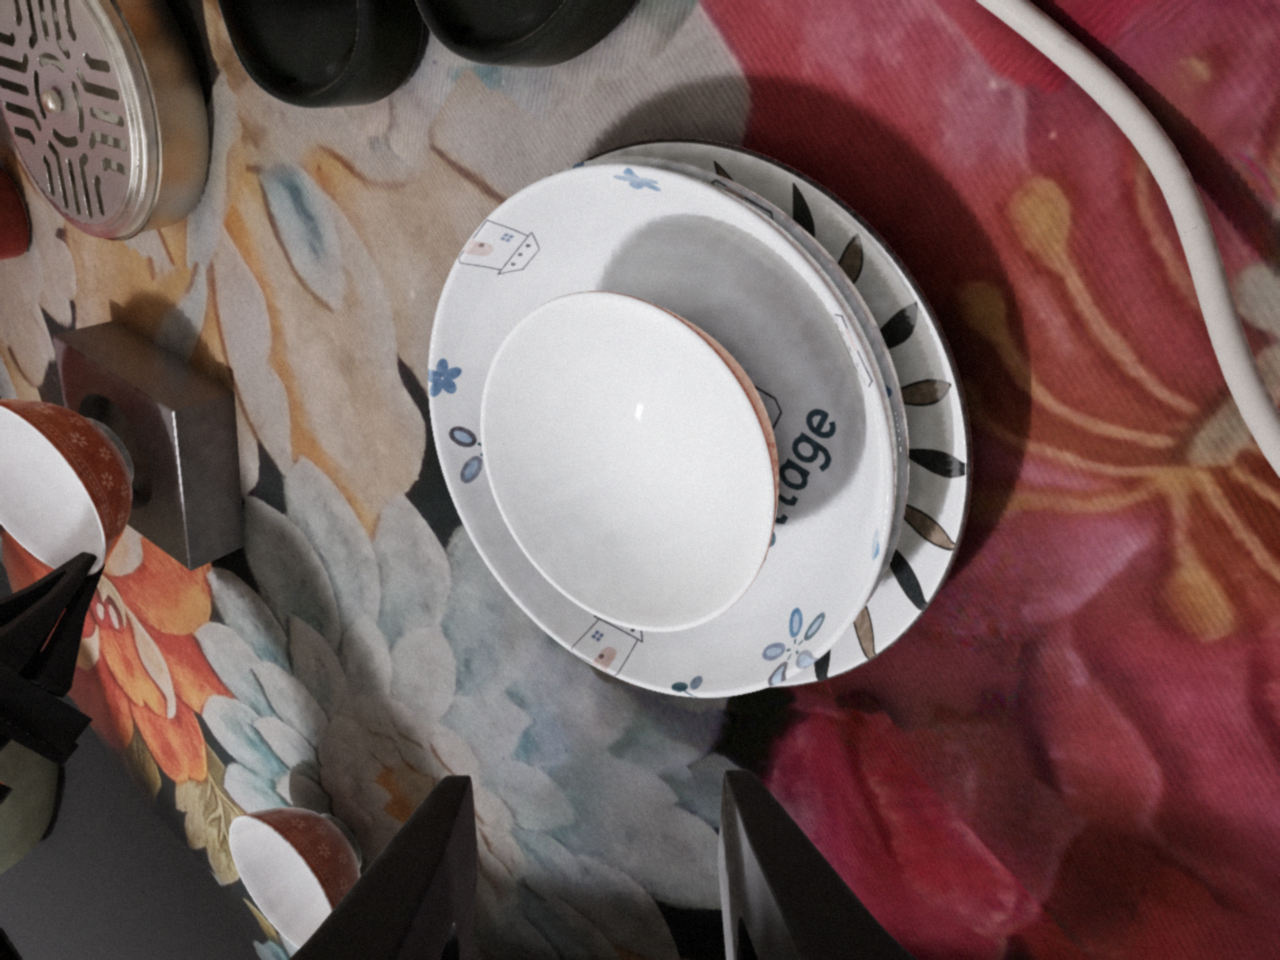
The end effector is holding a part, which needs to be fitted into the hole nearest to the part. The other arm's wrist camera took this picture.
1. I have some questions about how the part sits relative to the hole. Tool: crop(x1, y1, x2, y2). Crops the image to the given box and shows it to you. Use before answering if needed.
crop(0, 360, 200, 560)
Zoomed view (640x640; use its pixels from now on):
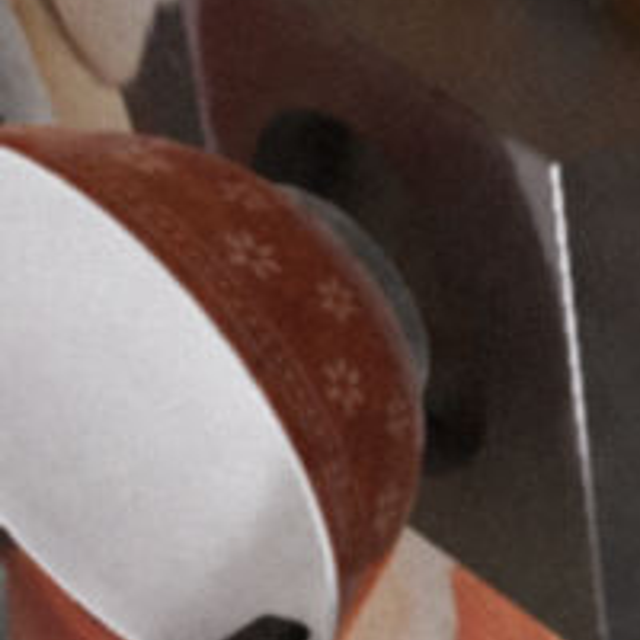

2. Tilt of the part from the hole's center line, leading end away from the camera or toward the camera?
away

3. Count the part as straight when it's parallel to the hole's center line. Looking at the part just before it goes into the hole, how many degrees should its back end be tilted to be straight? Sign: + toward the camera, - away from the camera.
-5°

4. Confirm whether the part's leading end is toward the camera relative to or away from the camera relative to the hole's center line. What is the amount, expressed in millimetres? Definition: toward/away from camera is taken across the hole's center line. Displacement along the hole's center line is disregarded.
3.7 mm toward

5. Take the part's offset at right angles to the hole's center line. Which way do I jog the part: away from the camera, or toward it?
away

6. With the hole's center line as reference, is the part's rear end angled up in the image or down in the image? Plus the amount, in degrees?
9° down

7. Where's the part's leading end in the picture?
(337, 295)

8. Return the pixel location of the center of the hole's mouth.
(366, 296)

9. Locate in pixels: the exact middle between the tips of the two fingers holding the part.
(302, 631)

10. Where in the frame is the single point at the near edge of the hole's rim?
(452, 267)

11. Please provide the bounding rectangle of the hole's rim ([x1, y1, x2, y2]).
[251, 107, 485, 479]

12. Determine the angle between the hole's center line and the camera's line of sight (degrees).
67

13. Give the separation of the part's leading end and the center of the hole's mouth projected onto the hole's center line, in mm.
6.4

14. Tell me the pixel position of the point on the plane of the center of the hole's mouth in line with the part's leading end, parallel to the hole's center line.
(370, 284)

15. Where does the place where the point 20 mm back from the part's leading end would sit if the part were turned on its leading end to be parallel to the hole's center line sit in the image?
(228, 332)

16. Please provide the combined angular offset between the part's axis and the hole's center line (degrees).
10
